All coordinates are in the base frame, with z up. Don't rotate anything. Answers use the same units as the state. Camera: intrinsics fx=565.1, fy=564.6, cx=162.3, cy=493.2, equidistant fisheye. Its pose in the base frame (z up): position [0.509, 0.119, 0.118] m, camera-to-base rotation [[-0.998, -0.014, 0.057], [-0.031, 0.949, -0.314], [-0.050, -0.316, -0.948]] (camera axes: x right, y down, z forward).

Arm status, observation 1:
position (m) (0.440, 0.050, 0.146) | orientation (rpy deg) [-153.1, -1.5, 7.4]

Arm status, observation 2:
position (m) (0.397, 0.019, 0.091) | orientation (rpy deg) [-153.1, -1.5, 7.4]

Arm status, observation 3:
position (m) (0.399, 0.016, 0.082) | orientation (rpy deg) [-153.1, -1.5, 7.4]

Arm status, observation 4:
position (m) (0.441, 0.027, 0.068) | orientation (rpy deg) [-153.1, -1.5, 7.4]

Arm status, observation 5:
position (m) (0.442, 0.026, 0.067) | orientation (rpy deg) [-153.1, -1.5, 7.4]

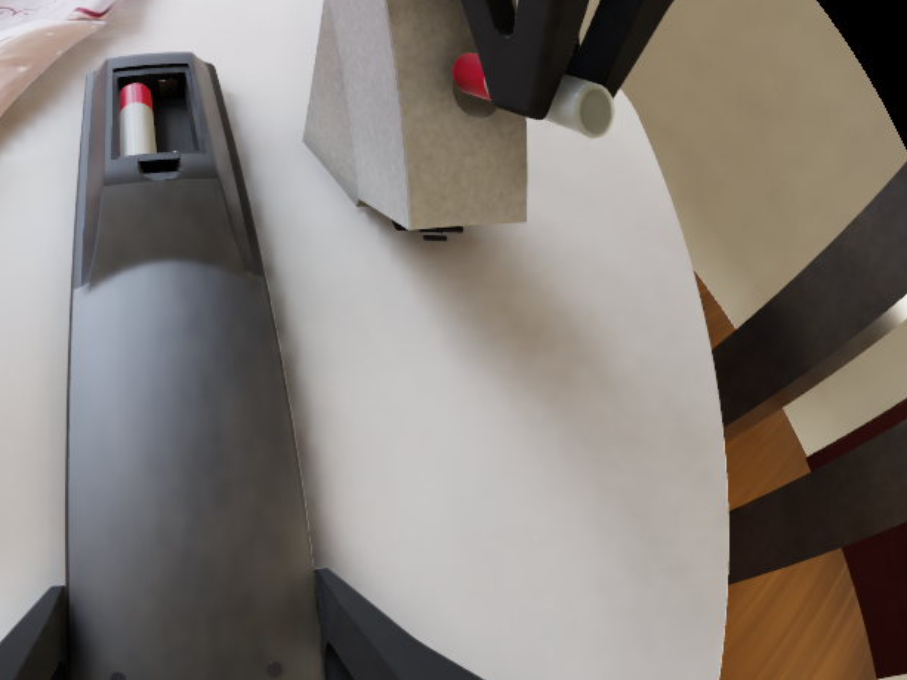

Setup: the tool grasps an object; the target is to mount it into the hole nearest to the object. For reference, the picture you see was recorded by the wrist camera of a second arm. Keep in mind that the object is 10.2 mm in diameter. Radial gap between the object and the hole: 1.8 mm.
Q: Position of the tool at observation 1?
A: (0.440, 0.050, 0.146)
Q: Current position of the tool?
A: (0.442, 0.026, 0.067)
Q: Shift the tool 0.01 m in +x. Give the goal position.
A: (0.452, 0.026, 0.067)
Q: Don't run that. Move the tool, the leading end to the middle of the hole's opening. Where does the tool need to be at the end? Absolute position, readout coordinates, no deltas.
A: (0.438, 0.027, 0.063)
